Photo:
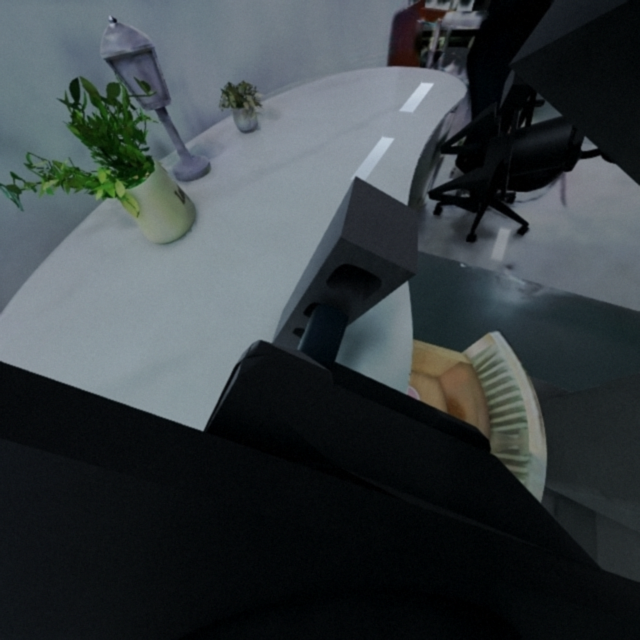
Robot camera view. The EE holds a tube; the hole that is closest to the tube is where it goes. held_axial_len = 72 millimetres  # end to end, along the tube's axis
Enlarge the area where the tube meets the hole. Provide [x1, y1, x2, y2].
[270, 280, 380, 390]
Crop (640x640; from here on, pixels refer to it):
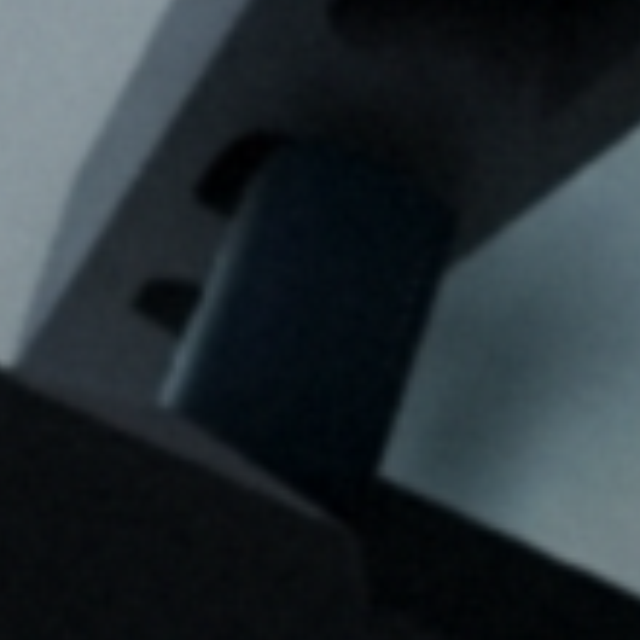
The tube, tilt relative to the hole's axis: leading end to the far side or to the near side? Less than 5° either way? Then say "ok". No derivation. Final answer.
ok
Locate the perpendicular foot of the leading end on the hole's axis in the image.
[308, 224]
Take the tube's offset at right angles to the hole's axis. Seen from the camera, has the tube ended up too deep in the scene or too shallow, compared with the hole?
Too shallow
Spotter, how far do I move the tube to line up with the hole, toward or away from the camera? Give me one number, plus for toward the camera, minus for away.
-8.2 mm
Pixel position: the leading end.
[356, 198]
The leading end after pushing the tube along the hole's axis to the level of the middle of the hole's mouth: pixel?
[362, 173]
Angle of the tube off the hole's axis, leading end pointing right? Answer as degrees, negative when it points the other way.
7
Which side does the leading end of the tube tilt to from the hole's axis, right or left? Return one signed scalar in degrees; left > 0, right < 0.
-7
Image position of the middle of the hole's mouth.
[314, 200]
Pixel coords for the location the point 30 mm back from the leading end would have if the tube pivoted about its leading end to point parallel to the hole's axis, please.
[299, 459]
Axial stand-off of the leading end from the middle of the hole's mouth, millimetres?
3.2 mm
